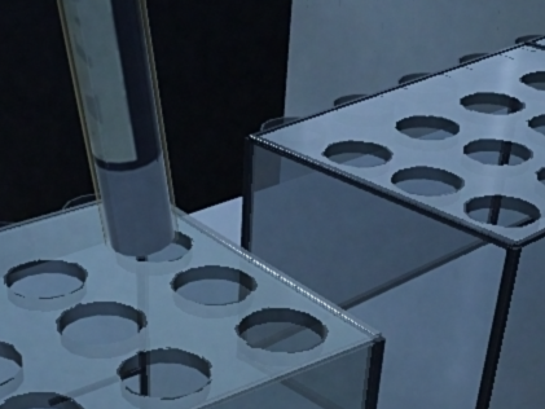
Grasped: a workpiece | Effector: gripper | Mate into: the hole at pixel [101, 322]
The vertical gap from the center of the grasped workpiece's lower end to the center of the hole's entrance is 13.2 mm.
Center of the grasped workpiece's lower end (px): [142, 238]
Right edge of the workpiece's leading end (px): [179, 232]
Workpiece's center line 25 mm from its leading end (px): [109, 48]
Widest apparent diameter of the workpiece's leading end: 74 px
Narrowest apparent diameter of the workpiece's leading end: 40 px
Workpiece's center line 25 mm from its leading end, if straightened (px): [141, 35]
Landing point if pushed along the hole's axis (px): [143, 329]

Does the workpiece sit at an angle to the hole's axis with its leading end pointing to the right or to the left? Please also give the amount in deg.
Right, 8 degrees

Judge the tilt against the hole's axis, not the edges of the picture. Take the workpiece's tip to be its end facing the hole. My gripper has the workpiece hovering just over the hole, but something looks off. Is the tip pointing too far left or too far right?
Too far right.

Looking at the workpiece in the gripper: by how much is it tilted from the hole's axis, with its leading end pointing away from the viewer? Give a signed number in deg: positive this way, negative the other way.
7

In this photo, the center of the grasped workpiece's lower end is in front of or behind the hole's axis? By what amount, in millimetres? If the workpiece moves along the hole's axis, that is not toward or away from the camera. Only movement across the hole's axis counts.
In front, 1.8 mm

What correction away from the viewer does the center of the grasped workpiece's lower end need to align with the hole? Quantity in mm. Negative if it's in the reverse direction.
1.8
